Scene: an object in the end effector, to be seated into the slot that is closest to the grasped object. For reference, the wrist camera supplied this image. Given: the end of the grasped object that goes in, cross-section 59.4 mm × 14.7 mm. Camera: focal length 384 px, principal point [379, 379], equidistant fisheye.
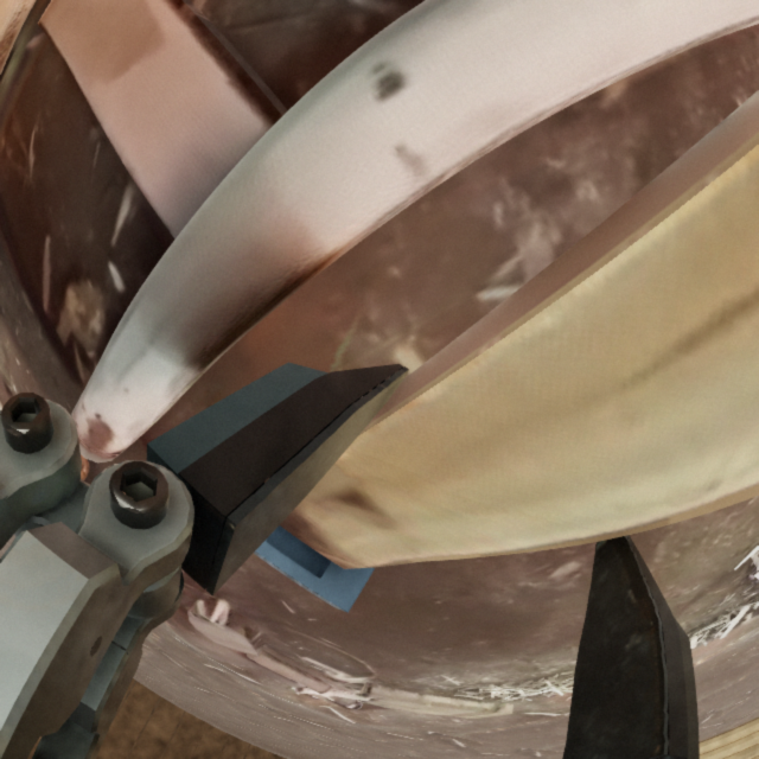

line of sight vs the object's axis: 18°
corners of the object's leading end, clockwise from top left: [271, 489], [355, 549], [343, 569], [256, 509]
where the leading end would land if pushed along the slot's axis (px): [305, 531]
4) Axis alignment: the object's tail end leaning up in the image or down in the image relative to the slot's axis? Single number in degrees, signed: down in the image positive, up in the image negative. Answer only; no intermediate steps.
-1
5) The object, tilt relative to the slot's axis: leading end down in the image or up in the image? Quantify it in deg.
1° down
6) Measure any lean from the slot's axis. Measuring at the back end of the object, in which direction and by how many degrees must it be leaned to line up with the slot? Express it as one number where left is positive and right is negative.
+4°
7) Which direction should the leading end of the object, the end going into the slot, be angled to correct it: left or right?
right
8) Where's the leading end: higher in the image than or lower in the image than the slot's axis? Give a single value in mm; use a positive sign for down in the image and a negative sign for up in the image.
-4
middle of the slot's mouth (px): [283, 536]
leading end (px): [307, 531]
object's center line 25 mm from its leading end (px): [322, 527]
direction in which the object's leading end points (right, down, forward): [-0.46, 0.42, 0.78]
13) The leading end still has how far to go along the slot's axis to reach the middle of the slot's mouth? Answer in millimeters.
Can't tell exactly from nearly end-on: probably 0 to 12 mm. A side view would help.
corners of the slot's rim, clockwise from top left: [247, 491], [335, 555], [320, 579], [230, 514]
